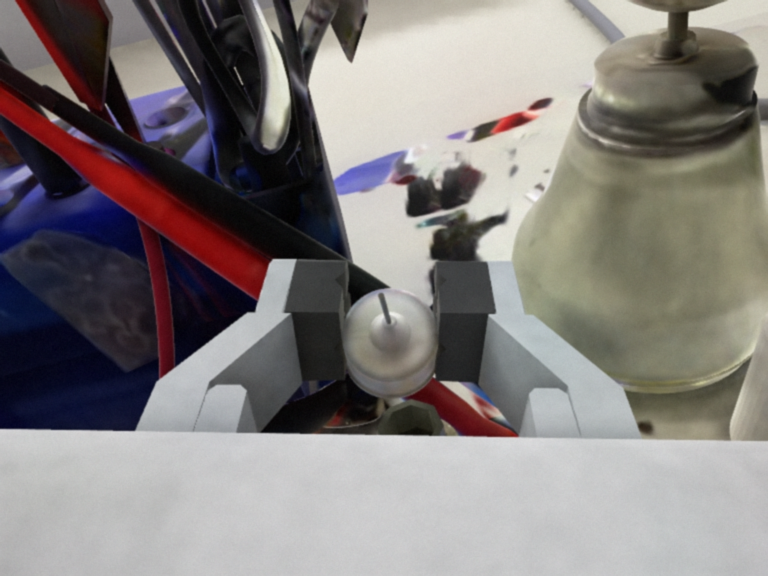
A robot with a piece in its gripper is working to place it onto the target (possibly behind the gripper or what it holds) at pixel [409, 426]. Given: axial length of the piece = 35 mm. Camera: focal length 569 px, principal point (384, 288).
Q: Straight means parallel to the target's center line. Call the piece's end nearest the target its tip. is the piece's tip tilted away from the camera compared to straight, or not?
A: yes
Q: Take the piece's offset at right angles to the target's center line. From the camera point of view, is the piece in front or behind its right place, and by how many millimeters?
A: Behind, 9.0 mm
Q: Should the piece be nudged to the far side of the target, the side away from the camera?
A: No
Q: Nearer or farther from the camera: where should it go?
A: nearer
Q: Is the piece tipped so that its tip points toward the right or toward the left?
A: Its tip points toward the left.
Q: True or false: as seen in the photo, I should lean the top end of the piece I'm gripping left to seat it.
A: True
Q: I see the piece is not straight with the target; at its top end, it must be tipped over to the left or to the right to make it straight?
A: It must be tipped to the left.
